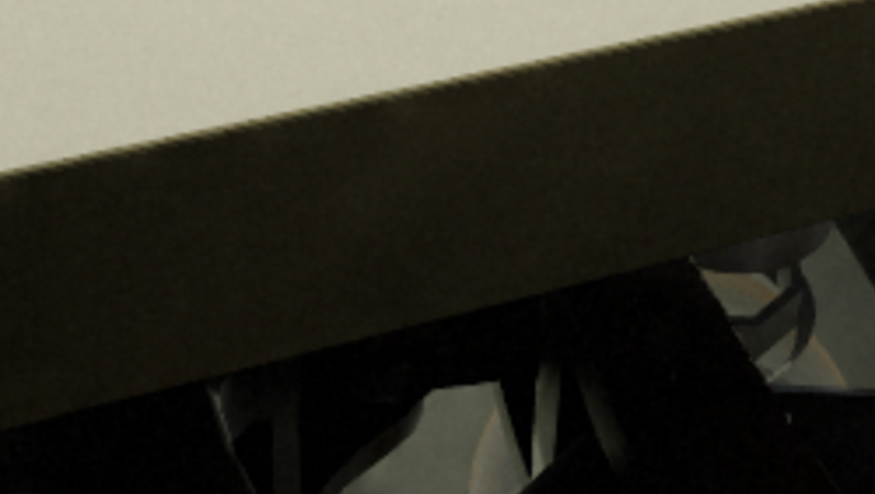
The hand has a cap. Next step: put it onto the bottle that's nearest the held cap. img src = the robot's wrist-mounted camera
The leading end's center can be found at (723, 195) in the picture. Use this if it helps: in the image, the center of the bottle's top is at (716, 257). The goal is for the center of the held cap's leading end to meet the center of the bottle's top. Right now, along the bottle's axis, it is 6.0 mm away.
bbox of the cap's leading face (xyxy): [615, 125, 834, 275]
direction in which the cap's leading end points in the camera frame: [0.00, 0.83, 0.56]
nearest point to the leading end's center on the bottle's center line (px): (721, 225)
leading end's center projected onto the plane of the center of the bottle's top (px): (718, 226)
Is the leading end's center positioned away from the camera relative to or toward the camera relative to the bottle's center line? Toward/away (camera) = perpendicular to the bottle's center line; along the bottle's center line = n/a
away
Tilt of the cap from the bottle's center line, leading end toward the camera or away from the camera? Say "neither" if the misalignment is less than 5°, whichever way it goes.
neither
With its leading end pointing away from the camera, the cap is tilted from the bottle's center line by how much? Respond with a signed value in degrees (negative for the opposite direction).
-4
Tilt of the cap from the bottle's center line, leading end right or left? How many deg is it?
1° right
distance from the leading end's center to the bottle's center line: 5.2 mm
